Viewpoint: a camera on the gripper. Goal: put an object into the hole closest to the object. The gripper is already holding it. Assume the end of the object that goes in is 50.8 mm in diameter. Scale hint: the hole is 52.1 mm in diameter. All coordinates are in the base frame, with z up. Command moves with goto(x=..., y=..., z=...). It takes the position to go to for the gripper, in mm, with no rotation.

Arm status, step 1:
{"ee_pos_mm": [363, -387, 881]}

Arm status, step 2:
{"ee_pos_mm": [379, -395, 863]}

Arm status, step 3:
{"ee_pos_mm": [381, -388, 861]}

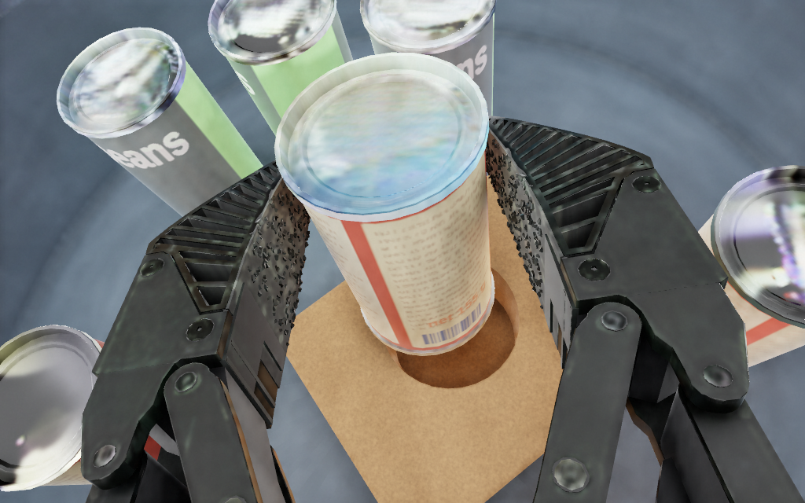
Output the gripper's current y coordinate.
-388
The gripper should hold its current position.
goto(x=381, y=-388, z=861)
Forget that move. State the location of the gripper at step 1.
[363, -387, 881]
